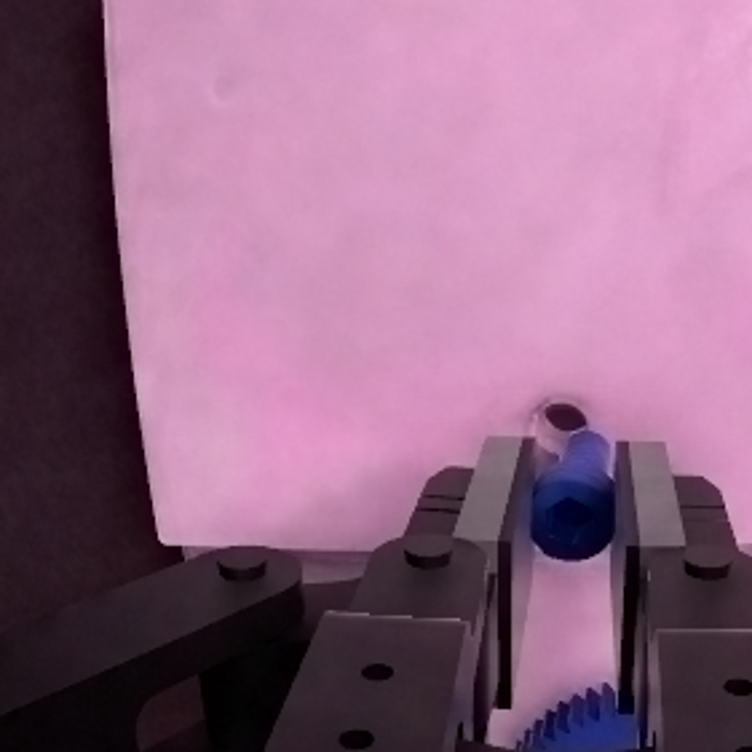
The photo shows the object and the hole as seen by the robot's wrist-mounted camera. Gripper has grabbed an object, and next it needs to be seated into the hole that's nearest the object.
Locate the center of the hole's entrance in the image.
(561, 429)
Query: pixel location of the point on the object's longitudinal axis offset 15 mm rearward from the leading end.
(578, 489)
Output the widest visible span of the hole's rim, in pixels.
52
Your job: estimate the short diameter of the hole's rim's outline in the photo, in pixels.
49
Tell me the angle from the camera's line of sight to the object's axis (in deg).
21
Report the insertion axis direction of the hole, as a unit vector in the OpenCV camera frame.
[0.05, -0.12, 0.99]
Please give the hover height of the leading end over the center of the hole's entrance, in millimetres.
5.3
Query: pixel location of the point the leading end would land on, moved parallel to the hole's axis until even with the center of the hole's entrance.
(589, 442)
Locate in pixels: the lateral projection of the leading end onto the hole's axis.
(558, 438)
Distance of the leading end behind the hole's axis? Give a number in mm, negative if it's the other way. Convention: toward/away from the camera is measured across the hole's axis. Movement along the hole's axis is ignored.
0.9
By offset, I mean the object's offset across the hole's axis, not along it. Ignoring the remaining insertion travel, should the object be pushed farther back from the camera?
No.
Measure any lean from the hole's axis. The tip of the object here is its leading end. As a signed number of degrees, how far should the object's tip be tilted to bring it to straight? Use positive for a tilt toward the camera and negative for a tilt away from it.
-3°
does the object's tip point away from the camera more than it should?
no
